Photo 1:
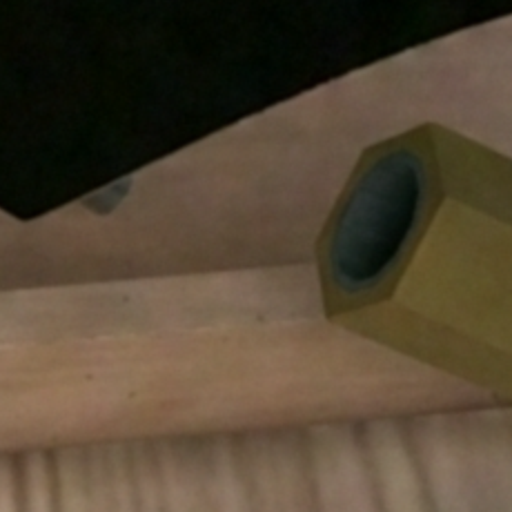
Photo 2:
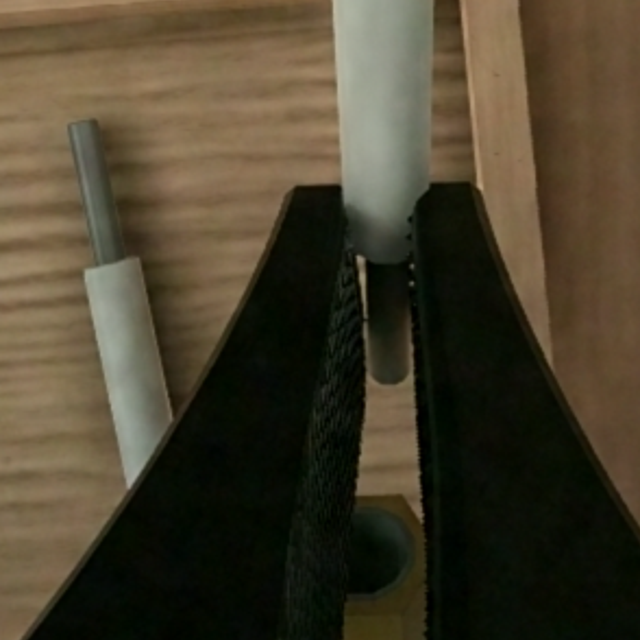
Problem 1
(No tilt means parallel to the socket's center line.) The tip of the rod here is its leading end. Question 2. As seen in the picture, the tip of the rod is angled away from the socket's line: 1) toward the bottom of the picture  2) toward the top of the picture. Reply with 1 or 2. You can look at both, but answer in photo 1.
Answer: 1

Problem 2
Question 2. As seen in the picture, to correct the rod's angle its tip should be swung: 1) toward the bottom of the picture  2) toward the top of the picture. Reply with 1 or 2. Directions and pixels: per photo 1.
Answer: 2

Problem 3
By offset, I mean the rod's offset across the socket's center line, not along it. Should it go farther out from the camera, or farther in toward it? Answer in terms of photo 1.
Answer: Farther in toward the camera, 8 mm.

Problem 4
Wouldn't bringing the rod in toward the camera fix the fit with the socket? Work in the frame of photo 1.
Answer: Yes

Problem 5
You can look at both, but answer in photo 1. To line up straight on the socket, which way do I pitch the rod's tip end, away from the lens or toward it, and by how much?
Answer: Toward the lens, 4°

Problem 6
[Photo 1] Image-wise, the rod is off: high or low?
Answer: Low
